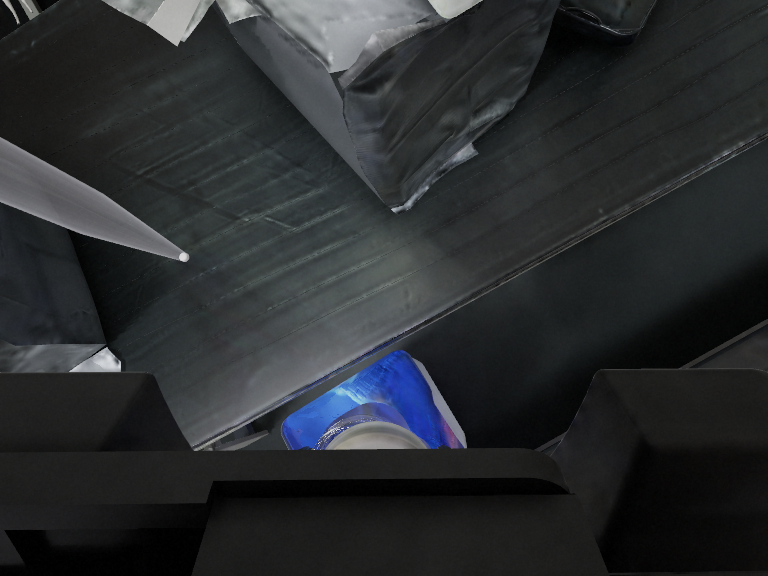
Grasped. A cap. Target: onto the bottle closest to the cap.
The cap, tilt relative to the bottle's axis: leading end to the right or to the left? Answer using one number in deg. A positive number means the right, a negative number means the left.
-9
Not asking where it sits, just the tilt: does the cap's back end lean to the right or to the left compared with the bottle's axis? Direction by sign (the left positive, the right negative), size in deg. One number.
-9
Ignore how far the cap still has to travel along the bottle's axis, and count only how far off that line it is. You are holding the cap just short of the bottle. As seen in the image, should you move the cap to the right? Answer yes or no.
No
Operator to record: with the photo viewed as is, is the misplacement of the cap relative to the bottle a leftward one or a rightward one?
Rightward
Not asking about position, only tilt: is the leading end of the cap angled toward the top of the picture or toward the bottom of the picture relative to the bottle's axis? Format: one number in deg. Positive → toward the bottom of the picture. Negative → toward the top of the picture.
-2
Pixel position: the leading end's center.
(376, 485)
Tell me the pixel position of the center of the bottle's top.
(348, 469)
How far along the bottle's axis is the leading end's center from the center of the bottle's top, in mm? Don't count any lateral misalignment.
Unclear from nearly end-on: about 14 to 36 mm. A side view would help.
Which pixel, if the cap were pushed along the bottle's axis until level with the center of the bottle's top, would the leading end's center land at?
(387, 469)
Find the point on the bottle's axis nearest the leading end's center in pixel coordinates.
(330, 485)
